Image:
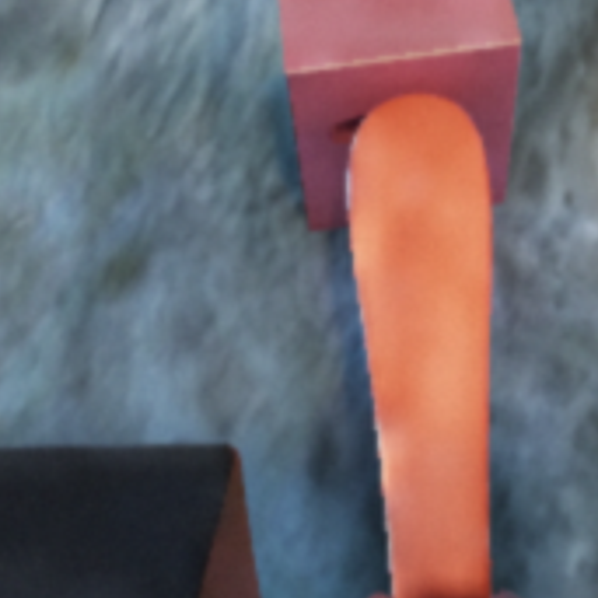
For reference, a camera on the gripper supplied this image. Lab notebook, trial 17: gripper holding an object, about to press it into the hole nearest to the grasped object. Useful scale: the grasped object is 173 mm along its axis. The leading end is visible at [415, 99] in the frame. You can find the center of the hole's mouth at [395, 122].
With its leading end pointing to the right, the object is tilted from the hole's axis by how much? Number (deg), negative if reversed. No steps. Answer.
6.0
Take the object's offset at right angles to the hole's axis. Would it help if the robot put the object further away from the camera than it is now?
Yes
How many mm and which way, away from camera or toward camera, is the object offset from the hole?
6.3 mm toward the camera.
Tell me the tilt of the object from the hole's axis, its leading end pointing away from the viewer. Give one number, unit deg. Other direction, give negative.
-5.6
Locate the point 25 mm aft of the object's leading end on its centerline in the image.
[425, 248]
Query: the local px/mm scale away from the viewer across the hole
3.2
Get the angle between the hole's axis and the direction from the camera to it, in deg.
57.7
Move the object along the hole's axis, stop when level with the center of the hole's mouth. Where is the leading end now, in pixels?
[414, 97]
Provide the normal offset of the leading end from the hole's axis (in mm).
7.5
